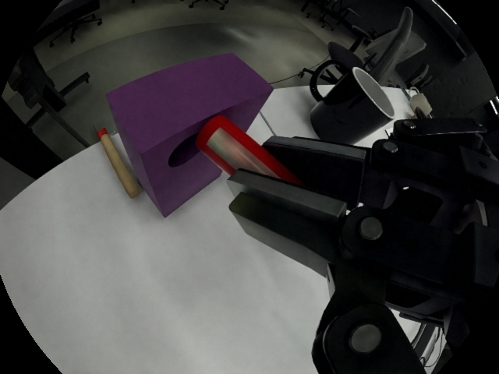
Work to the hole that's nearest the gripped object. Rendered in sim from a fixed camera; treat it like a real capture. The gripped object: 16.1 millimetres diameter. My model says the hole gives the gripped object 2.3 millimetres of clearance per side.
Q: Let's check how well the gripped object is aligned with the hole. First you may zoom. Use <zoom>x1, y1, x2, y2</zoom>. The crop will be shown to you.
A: <zoom>120, 40, 270, 190</zoom>
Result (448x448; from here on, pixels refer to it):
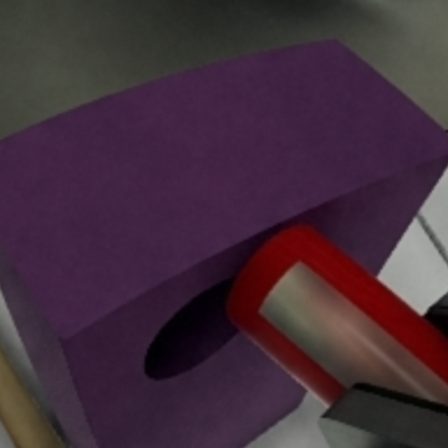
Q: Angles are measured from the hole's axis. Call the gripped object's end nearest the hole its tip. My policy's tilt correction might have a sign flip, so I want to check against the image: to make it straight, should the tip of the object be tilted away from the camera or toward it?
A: The tip should be tilted toward the camera.
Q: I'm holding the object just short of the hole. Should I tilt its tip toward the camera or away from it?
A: Toward the camera.
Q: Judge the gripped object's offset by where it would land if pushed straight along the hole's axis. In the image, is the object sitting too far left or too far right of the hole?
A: Right
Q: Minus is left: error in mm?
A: 11.3 mm
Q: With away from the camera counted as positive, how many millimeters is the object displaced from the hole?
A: -3.2 mm
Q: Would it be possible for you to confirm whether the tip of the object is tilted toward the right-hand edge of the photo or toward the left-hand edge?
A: It is tilted toward the left-hand edge.
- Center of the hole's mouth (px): (206, 328)
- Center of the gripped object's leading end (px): (270, 274)
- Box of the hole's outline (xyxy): [143, 273, 265, 379]
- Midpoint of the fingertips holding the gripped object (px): (405, 407)
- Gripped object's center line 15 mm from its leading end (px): (355, 345)
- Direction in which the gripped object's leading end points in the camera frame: [-0.75, -0.66, 0.06]
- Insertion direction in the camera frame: [-0.65, -0.76, 0.01]
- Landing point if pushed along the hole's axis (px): (264, 267)
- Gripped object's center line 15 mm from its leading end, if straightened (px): (344, 357)
